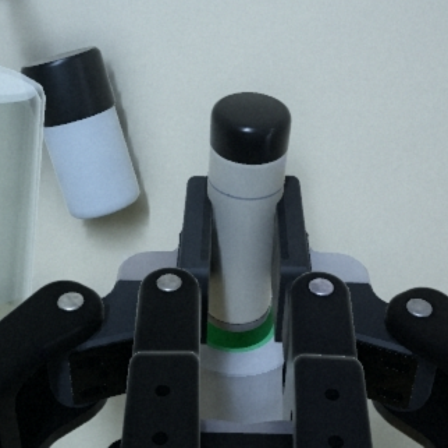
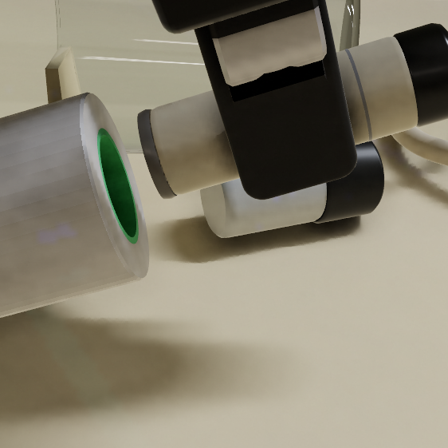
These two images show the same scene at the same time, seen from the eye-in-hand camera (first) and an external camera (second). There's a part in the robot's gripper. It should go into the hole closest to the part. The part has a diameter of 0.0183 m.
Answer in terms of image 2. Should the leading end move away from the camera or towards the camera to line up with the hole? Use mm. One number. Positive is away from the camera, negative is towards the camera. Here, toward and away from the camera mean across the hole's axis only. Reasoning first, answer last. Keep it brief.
Image 2: leading end at (151, 156), hole at (118, 186)
Image 1: leading end at (235, 307), hole at (233, 319)
Let g be the gap along the axis, d the offset away from image 2's camera, and s the offset downward in image 2
s ≈ -4.0 mm
In image 2 it looks 7.9 mm out along the axis: 0.98 g + 0.21 d = 7.9
In image 1 it looks 0.2 mm across the axis (right is positive): -0.91 d + 0.42 s = 0.2
Solving: g = 8.5 mm, d = -2.1 mm
Answer: 2.1
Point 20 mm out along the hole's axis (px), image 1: (237, 262)
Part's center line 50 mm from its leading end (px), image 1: (248, 147)
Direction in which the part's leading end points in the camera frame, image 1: [-0.07, 0.84, 0.53]
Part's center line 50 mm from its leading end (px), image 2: (398, 83)
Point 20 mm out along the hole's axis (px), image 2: (212, 159)
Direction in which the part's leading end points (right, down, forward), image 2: [-0.96, 0.26, 0.13]
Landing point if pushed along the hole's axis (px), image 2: (111, 167)
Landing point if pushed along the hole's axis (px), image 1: (233, 330)
